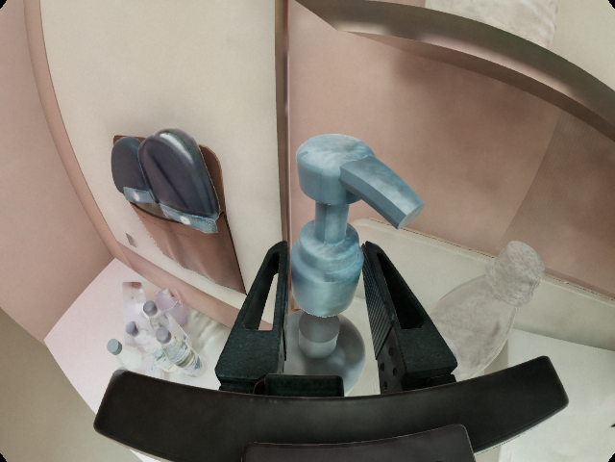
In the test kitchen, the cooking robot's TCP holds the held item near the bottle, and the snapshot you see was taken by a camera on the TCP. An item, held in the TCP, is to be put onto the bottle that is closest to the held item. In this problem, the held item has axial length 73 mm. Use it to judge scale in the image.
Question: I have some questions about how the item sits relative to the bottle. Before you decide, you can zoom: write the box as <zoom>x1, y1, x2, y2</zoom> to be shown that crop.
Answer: <zoom>170, 80, 490, 400</zoom>
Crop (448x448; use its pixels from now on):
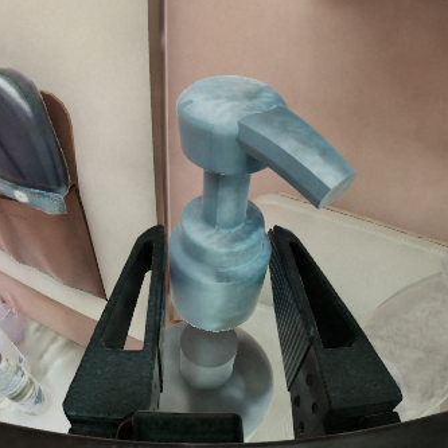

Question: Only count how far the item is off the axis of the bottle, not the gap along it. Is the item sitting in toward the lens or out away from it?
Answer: out

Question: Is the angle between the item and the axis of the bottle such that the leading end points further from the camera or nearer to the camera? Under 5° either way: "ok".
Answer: ok

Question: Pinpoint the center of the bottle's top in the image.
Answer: x=209, y=341

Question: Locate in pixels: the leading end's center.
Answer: x=214, y=294

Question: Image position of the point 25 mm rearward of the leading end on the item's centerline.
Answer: x=220, y=244

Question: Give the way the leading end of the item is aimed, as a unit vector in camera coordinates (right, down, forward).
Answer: [-0.02, 0.74, 0.68]

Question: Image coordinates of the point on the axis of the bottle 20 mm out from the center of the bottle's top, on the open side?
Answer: x=212, y=316

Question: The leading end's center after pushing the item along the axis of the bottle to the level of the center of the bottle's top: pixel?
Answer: x=209, y=337

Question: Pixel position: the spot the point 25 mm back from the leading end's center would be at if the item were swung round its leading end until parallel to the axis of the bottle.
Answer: x=220, y=244
